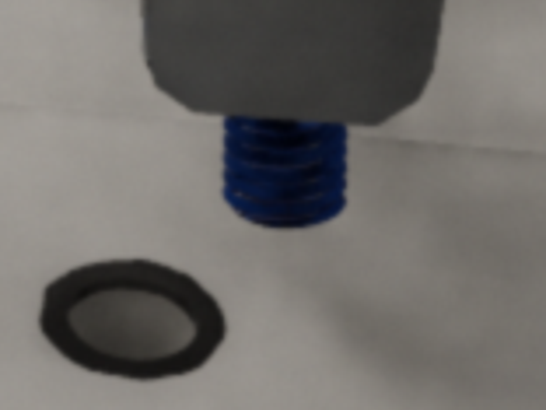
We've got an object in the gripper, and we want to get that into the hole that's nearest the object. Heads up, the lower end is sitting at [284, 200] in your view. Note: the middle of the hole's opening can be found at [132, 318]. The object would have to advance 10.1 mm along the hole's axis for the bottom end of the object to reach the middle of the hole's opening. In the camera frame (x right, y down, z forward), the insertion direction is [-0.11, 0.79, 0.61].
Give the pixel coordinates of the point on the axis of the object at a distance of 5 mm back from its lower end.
[284, 134]

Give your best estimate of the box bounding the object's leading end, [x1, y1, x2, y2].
[222, 170, 346, 230]

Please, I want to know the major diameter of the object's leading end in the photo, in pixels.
125

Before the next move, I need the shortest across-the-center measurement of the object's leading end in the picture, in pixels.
60

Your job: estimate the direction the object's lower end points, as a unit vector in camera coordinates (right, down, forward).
[0.01, 0.87, 0.50]

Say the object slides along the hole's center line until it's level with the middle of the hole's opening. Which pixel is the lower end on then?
[265, 318]

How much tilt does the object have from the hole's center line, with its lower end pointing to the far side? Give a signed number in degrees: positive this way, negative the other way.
-7

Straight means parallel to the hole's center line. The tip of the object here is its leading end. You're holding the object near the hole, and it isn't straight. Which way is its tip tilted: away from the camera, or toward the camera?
toward

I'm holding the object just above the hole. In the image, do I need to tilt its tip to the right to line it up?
No

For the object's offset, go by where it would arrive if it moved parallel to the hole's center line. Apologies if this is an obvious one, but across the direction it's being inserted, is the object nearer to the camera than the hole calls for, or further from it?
further
